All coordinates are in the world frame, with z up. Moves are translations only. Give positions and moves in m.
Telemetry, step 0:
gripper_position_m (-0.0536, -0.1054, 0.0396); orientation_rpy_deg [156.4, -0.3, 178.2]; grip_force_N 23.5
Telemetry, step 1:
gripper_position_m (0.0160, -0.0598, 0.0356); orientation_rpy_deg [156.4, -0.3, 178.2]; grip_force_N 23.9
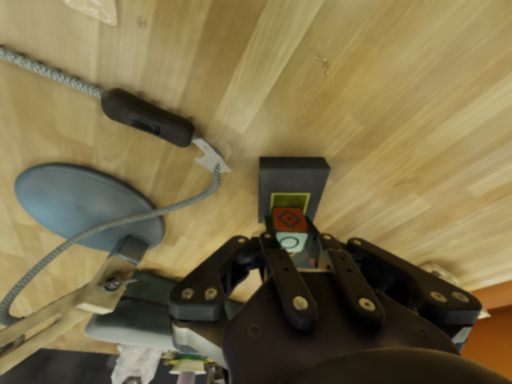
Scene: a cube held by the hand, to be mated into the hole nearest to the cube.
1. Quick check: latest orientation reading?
[156.4, -0.3, 178.2]

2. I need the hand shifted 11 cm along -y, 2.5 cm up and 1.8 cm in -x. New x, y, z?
(-0.0020, -0.1698, 0.0606)
